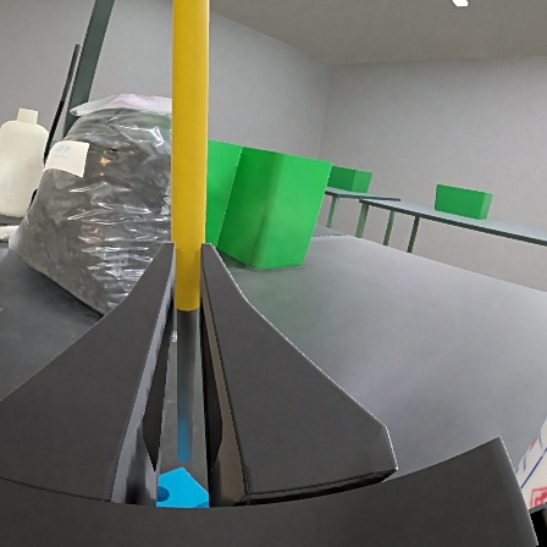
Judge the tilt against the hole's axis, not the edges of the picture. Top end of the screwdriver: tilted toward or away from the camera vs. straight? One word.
toward
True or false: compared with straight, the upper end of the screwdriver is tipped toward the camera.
True
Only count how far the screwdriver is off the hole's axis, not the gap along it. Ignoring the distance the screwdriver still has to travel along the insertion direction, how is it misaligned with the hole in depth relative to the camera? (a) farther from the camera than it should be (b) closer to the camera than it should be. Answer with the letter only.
a
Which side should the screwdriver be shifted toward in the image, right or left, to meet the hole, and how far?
Left, 7.0 mm
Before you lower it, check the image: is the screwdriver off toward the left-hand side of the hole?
No
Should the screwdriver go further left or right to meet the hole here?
left
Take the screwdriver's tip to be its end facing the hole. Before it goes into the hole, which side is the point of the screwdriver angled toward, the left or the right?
It's angled toward the right.
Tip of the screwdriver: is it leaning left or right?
Right.
